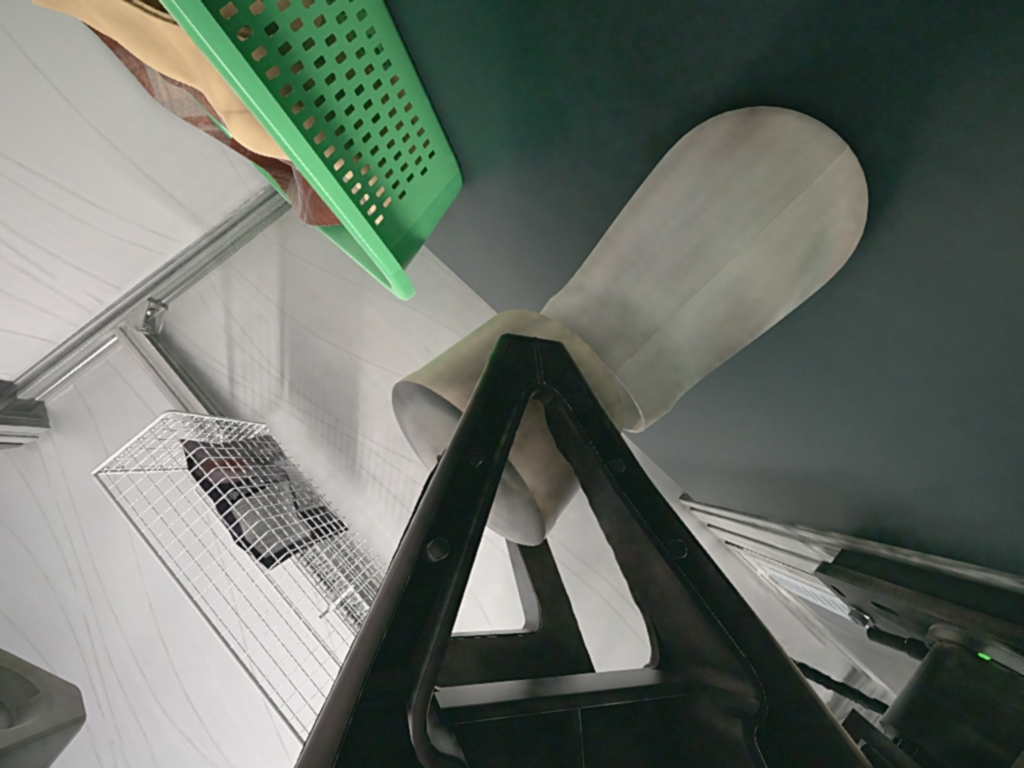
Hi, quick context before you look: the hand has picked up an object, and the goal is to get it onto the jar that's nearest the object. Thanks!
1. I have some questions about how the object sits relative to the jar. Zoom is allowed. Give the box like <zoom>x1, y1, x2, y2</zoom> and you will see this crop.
<zoom>450, 210, 750, 510</zoom>
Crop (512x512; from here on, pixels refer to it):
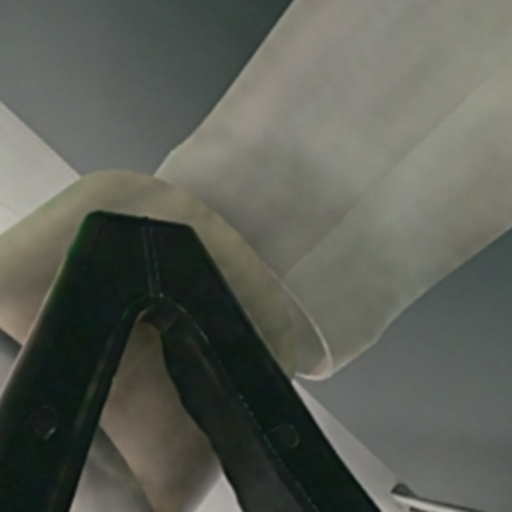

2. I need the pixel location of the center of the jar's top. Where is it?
[226, 289]

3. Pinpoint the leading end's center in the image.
[161, 303]

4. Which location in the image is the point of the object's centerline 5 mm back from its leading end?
[143, 320]

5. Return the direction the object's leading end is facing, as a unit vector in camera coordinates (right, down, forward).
[0.64, -0.57, 0.51]

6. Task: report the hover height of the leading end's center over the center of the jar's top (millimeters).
11 mm

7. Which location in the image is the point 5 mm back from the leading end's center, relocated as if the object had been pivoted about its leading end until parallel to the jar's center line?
[140, 323]

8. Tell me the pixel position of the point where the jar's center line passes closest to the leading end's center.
[183, 333]

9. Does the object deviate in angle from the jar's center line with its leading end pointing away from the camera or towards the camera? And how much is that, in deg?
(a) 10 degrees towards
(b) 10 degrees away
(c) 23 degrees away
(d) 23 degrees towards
c

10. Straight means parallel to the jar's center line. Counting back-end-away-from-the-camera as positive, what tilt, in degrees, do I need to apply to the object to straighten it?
23 degrees

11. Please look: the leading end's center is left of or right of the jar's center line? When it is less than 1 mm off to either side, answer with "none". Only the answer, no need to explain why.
left

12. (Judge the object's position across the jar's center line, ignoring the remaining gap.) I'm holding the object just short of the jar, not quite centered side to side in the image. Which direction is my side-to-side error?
Leftward.

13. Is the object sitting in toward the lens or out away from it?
in

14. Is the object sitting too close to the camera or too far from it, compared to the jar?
Too close
